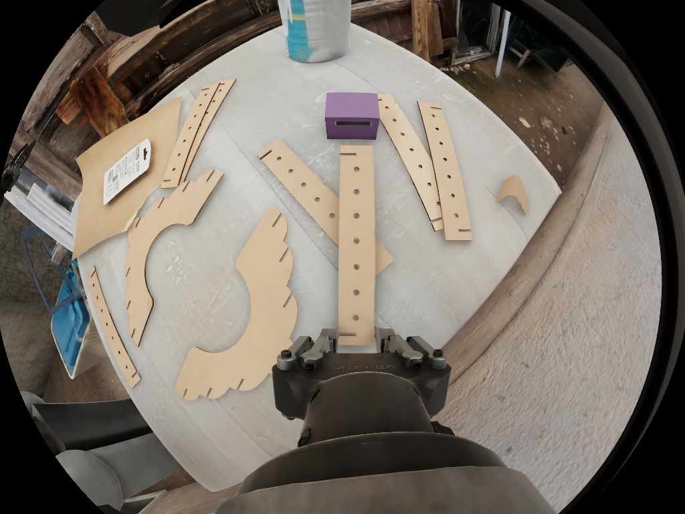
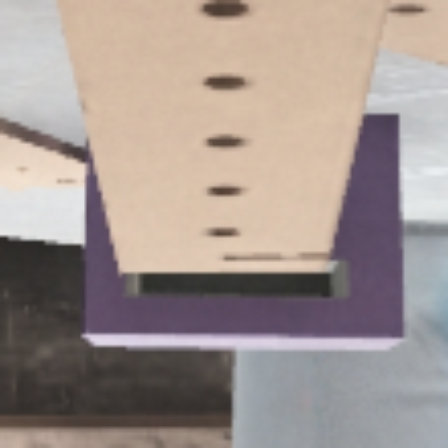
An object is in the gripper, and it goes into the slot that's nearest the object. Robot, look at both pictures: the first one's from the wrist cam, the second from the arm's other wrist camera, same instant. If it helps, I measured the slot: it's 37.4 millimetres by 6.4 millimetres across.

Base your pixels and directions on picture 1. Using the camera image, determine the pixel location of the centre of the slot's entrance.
[353, 123]
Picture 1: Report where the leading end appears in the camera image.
[356, 146]
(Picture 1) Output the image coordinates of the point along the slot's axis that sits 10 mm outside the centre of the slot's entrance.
[353, 130]
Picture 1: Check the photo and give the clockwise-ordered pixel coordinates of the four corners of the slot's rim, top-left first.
[336, 121], [370, 122], [370, 125], [336, 125]
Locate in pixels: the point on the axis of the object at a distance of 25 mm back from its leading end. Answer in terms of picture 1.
[356, 167]
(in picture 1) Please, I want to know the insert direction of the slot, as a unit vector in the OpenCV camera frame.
[0.01, -0.99, 0.17]
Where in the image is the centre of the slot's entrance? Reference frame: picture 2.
[236, 277]
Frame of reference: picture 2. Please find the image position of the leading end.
[223, 263]
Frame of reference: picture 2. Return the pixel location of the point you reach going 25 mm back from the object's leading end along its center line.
[223, 226]
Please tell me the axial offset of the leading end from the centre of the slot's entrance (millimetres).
32
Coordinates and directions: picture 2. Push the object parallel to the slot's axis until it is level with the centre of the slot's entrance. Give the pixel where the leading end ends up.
[222, 280]
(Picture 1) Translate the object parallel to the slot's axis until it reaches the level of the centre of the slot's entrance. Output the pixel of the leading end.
[355, 123]
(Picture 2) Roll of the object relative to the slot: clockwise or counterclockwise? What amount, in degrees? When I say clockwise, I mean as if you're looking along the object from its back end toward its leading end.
1° counterclockwise
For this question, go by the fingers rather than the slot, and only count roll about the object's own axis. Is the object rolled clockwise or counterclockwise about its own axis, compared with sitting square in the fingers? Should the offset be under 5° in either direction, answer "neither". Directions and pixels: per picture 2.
neither
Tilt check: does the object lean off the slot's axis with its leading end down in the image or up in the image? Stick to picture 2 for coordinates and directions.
Down
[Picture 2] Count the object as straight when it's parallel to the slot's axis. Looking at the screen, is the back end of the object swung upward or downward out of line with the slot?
upward
